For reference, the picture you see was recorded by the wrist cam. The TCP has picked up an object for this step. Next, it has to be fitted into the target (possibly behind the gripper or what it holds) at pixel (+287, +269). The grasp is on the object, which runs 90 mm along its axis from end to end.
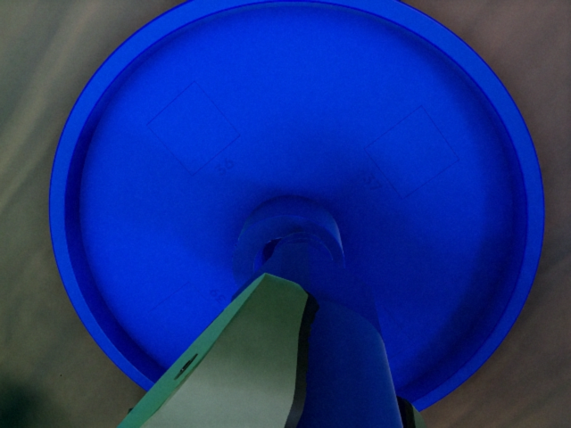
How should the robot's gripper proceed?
Tilt the object's back end 2 degrees to the left and 11 degrees toward the viewer, pivoting on its leading end. Move the object 5.0 mm to the left and 10.5 mm away from the viewer. Then push it straight in.
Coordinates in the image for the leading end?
(301, 250)
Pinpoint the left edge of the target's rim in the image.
(253, 266)
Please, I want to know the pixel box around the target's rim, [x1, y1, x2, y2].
[253, 237, 320, 298]
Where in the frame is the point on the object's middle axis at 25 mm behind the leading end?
(302, 297)
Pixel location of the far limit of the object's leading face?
(300, 269)
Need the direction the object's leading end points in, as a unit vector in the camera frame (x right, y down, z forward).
[0.03, -0.51, 0.86]
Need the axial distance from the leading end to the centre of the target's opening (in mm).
5.2
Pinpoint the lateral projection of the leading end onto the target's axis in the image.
(286, 275)
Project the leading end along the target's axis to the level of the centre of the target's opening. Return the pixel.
(302, 244)
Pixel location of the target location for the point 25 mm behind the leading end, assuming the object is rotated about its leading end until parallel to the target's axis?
(300, 283)
